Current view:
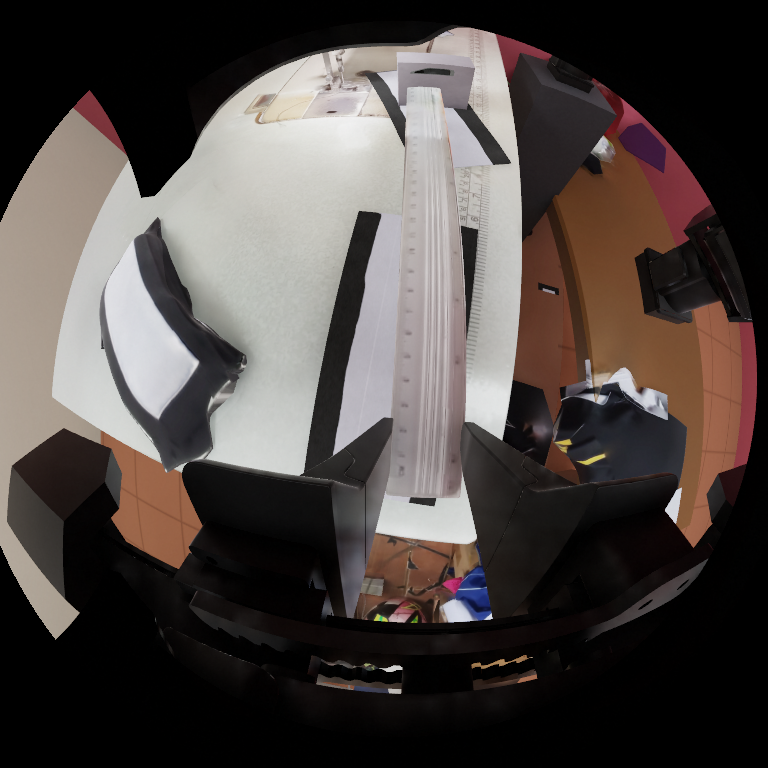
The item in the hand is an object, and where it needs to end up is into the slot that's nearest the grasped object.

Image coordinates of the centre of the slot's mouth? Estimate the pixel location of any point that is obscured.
(432, 71)
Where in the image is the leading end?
(423, 87)
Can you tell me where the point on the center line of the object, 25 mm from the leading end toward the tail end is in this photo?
(424, 97)
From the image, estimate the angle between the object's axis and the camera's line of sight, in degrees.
22
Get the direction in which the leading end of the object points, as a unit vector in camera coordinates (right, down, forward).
[0.06, -0.99, 0.15]
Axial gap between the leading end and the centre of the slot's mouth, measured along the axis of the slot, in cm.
Unclear at this size: probably 1.90 to 5.40 cm. A closer look would help.
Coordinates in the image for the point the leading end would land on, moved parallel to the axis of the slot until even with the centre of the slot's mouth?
(421, 74)
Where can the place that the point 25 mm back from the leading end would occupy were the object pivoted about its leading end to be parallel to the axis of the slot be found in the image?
(425, 99)
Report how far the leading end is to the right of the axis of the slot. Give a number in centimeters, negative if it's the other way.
-1.12
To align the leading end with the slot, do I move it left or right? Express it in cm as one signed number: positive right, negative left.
+1.12
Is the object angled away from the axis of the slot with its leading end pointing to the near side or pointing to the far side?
far side
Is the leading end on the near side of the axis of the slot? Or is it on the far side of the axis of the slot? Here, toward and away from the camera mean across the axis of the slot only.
far side
